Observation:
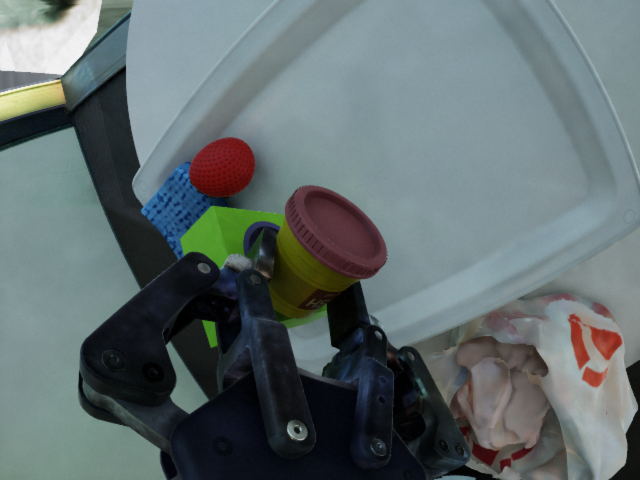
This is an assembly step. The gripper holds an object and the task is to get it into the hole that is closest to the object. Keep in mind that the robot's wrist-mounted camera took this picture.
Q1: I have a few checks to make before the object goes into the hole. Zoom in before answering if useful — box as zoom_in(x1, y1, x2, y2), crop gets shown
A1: zoom_in(190, 150, 470, 430)
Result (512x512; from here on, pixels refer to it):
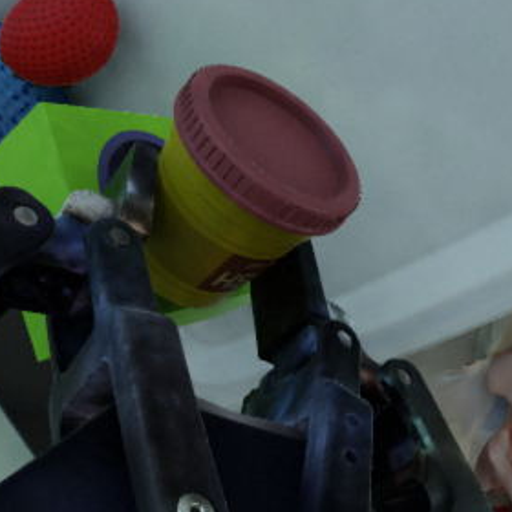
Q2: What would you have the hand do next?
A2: Swing the object's rear end 15° down in the image, pivoting on its leading end. Move the object 17.2 mm up in the image and 15.3 mm farther from the camera. Then push it straight in.
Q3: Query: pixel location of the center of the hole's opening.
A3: [161, 198]
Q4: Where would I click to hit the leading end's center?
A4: [178, 255]
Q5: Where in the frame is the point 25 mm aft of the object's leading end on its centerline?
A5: [225, 200]
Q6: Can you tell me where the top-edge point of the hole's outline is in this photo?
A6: [126, 141]
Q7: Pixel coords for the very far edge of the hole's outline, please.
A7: [195, 179]
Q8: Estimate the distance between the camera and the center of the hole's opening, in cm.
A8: 19.1 cm
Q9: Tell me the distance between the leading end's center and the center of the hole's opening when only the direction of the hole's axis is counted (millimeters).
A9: 6.2
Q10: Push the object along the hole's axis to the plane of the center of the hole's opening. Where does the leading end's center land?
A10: [164, 263]
